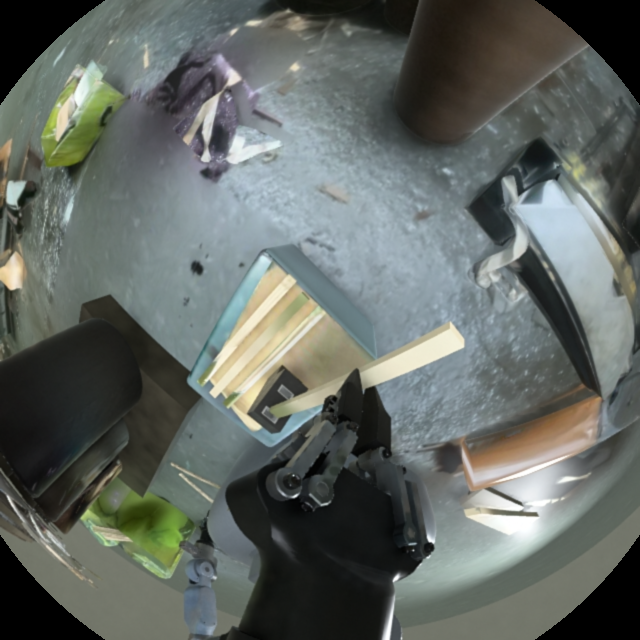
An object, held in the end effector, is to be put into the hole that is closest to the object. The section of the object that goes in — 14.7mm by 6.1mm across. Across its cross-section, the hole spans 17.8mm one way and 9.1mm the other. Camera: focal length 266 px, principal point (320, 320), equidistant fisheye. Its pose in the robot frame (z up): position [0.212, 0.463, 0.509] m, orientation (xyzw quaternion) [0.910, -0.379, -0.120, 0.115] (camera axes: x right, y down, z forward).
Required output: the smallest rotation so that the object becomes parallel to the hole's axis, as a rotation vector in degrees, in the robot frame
[0, 0, 0]
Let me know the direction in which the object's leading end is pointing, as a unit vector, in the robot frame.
[-0.87, 0.00, -0.50]
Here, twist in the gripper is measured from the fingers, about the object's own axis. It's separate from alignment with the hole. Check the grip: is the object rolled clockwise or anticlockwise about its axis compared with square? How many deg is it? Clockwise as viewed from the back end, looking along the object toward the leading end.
Anticlockwise, 1°
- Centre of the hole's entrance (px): (270, 414)
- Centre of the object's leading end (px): (274, 412)
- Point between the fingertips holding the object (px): (362, 377)
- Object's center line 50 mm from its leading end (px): (292, 406)
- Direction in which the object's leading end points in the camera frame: [-0.53, 0.43, 0.73]
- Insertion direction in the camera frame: [-0.53, 0.43, 0.73]
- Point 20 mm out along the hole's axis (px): (277, 412)
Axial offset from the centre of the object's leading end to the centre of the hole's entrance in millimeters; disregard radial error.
Unclear at this size: about 0 to 18 mm. A closer look would help.
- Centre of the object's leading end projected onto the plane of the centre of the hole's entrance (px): (271, 413)
